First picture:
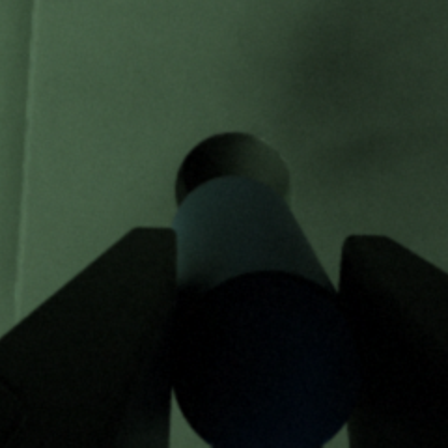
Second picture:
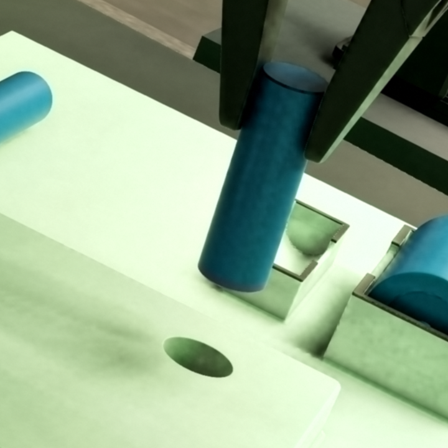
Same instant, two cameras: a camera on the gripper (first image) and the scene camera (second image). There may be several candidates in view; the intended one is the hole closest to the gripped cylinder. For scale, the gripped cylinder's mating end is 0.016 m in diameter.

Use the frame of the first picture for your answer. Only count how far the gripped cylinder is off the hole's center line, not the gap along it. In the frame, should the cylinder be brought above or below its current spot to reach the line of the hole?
Above
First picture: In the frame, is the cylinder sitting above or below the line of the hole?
Below
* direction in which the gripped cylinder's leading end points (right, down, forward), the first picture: [-0.05, 0.00, 1.00]
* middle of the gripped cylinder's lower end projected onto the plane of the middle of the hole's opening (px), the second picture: [198, 353]
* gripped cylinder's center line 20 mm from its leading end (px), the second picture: [257, 197]
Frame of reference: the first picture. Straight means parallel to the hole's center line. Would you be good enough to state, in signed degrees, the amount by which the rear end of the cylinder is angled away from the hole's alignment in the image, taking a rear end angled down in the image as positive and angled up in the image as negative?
-3°
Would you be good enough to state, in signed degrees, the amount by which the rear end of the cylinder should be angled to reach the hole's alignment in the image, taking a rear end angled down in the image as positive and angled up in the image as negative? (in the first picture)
+3°
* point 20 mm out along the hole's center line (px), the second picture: [230, 281]
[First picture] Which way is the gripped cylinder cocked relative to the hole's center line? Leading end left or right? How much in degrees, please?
5° left
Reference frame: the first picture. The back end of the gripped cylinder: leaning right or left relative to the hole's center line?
right
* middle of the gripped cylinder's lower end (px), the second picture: [231, 276]
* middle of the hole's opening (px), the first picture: [234, 190]
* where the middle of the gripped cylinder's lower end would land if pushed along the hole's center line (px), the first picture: [237, 201]
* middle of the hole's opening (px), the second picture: [198, 356]
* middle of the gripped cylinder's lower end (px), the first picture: [233, 238]
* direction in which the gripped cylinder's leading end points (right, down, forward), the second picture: [-0.30, 0.87, 0.39]
